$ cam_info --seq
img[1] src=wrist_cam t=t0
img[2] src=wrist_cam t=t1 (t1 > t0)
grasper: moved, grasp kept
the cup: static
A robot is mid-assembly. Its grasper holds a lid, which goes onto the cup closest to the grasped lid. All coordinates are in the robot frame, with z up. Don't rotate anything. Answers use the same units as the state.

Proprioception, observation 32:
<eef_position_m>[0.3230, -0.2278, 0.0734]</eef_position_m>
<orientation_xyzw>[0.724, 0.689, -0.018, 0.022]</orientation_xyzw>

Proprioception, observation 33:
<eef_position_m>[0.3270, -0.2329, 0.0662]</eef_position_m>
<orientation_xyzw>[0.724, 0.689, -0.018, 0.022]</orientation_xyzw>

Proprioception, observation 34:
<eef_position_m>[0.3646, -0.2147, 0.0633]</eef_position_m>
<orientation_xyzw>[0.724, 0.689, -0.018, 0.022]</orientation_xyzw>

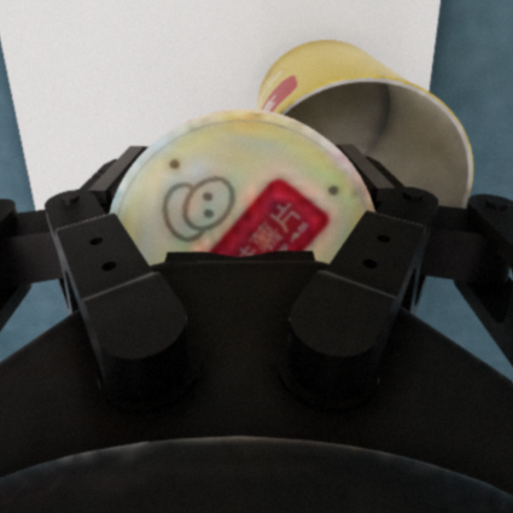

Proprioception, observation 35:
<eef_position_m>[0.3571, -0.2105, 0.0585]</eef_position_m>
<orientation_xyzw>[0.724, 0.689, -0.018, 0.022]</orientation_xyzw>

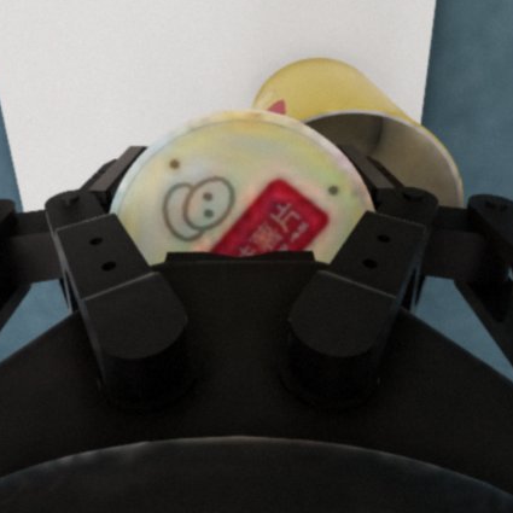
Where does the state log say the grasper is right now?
[0.3571, -0.2105, 0.0585]

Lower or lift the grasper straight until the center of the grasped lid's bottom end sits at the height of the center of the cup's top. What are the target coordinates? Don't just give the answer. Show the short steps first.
Now at [0.3571, -0.2105, 0.0585]
Move by [0.0000, 0.0000, -0.0107]
x: 0.3571 + 0.0000 = 0.3571
y: -0.2105 + 0.0000 = -0.2105
z: 0.0585 - 0.0107 = 0.0478
So: [0.3571, -0.2105, 0.0478]

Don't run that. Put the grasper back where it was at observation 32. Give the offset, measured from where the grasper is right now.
[-0.0341, -0.0173, 0.0149]
